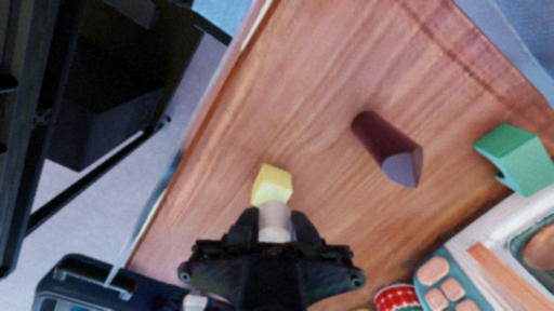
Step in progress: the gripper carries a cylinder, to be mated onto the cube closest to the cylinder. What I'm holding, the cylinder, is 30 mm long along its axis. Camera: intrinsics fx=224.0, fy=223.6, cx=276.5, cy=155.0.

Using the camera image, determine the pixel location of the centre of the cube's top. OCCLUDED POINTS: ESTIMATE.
(271, 197)
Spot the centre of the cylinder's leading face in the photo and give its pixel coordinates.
(273, 212)
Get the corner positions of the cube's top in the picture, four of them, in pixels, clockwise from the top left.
(262, 179), (293, 191), (279, 214), (249, 204)
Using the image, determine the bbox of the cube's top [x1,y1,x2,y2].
[249, 179, 293, 214]
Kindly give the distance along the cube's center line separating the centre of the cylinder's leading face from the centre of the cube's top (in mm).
8.5
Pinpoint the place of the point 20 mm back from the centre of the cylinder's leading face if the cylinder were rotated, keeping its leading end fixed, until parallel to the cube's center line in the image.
(273, 229)
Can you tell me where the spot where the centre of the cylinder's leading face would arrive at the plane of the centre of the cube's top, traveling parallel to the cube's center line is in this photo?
(273, 206)
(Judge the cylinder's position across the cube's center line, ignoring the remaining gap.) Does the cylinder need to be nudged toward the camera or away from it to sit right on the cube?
Toward it
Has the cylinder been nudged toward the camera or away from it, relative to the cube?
Away from it
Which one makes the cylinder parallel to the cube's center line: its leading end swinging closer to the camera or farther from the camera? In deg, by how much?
1 degree farther
